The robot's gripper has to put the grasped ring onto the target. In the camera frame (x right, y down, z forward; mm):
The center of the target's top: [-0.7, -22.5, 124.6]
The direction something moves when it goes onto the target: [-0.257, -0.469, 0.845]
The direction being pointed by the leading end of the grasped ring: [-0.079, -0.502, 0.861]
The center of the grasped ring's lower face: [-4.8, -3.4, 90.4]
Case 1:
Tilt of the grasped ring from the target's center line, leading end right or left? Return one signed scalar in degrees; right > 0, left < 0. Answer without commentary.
10
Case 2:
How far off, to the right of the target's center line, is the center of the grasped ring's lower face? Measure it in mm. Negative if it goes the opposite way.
-14.1
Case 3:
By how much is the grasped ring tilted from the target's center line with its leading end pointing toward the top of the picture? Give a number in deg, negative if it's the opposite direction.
1
